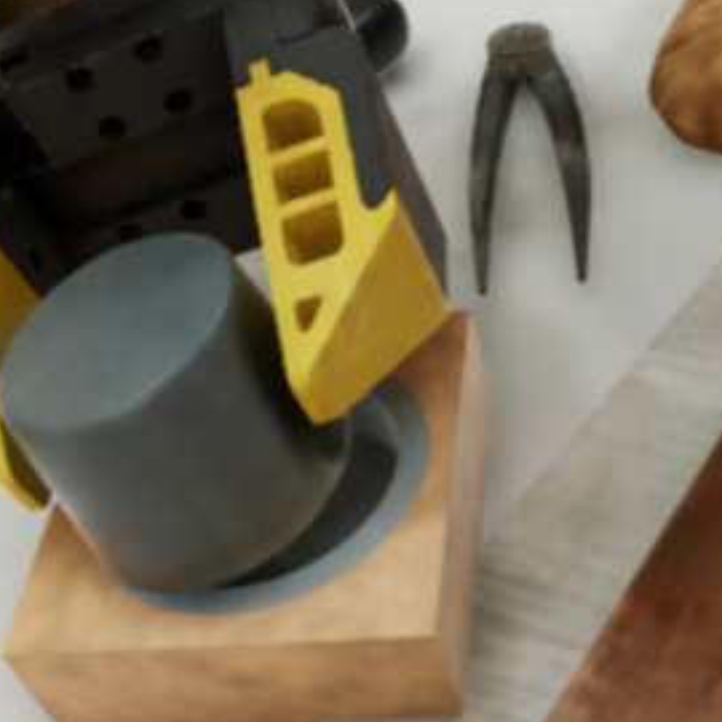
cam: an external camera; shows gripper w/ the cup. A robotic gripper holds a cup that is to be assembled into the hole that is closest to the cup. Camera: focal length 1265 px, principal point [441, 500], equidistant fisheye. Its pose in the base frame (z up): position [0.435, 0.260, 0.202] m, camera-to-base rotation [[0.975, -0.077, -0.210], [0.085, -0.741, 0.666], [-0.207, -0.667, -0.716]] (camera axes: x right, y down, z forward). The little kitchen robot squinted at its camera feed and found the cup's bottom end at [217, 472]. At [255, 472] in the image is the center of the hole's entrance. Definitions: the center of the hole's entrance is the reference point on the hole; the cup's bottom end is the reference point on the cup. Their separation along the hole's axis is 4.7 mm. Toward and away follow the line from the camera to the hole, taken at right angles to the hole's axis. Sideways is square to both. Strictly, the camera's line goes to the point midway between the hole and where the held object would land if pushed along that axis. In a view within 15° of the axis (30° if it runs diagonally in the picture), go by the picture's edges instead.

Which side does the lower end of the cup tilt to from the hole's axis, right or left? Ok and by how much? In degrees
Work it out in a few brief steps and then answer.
Lower end at [217, 472]
30 mm back along its center line: [144, 373]
If it were straight, that would be at [166, 363]
The difference has a component of 24.2 px left
At about 5.32 px/mm, that's 24.2 / 5.32 = 4.5 mm
Its back end leans asin(4.5 / 30) = 9° that way, so its lower end points right
=> 9° right

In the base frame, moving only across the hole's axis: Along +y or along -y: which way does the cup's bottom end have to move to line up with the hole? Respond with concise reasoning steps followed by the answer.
Move right ≈ 7.0 mm, along [0.88, 0.48, 0.00]
Move farther from the camera ≈ 0.6 mm, along [-0.48, 0.88, 0.00]
y: 7.0 × 0.48 + 0.6 × 0.88 = 3.9 mm
=> +y

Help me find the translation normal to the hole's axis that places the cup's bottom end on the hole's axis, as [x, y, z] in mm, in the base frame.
[5.8, 3.9, 0.0]

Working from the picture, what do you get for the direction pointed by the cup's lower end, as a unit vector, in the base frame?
[0.14, 0.06, -0.99]

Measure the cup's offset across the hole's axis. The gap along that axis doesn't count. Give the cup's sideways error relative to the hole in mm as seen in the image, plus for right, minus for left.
-7.0 mm

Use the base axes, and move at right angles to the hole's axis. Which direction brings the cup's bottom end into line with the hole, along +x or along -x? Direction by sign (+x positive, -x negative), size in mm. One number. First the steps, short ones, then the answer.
Move right ≈ 7.0 mm, along [0.88, 0.48, 0.00]
Move farther from the camera ≈ 0.6 mm, along [-0.48, 0.88, 0.00]
x: 7.0 × 0.88 + 0.6 × -0.48 = 5.9 mm
=> +5.9

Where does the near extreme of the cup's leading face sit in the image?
[259, 567]

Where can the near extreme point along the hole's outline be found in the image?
[301, 568]

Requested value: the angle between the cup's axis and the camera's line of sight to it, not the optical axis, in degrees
51

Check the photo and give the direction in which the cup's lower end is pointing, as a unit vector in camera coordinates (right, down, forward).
[0.35, 0.60, 0.72]

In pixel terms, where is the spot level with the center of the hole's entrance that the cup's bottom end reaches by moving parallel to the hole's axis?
[225, 488]

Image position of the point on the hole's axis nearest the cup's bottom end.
[247, 456]
